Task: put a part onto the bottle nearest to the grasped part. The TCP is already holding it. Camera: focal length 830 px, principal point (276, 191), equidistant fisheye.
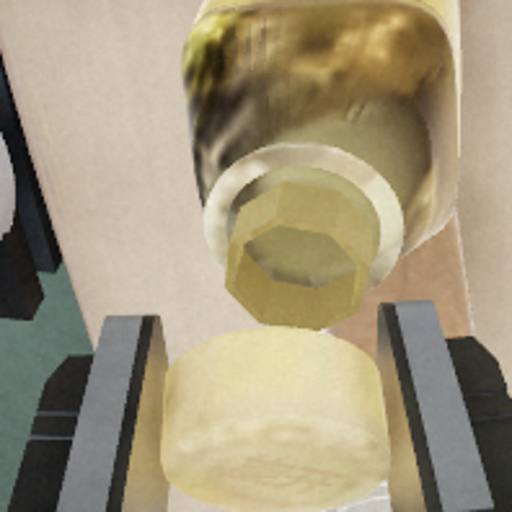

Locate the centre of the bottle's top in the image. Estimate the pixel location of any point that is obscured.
(295, 279)
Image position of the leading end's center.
(272, 384)
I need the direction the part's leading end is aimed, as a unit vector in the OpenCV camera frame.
[-0.01, -0.71, 0.70]
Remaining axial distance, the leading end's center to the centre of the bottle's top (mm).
26.9 mm
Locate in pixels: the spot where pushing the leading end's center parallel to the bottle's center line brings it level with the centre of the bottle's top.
(296, 263)
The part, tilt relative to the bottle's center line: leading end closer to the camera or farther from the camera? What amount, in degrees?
closer, 11°
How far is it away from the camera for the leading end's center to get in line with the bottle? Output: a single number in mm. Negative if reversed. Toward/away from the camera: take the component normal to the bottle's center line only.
3.3
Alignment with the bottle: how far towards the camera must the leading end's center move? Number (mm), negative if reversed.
-3.3
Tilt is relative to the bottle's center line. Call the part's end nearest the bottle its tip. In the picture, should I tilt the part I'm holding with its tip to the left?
No
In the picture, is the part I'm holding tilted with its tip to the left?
Yes
